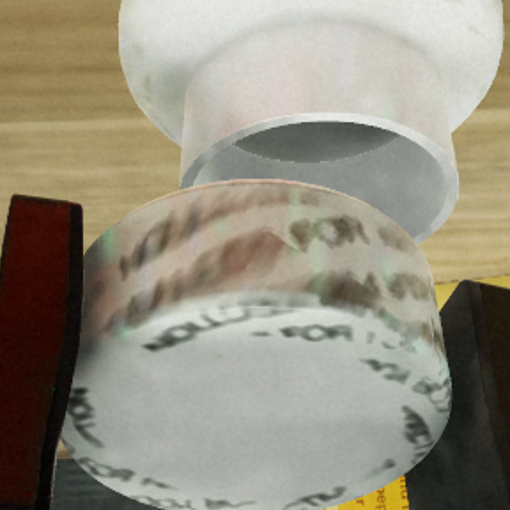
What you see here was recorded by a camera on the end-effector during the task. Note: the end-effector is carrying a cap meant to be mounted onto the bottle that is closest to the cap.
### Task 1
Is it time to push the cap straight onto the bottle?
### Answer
Not yet. Swing the cap's rear end 9 deg farther from the camera, pivoting on its leading end. Shift the cap 7.5 mm right and 2.1 mm closer to the camera. Then push it straight on.
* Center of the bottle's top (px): (319, 200)
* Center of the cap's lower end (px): (254, 294)
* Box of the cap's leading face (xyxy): [72, 170, 431, 395]
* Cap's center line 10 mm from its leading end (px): (256, 370)
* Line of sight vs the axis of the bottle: 56 deg
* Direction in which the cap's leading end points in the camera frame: [-0.06, -0.76, 0.65]
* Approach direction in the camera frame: [-0.04, -0.85, 0.53]
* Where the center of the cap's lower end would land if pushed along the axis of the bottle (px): (252, 213)
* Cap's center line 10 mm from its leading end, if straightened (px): (255, 377)
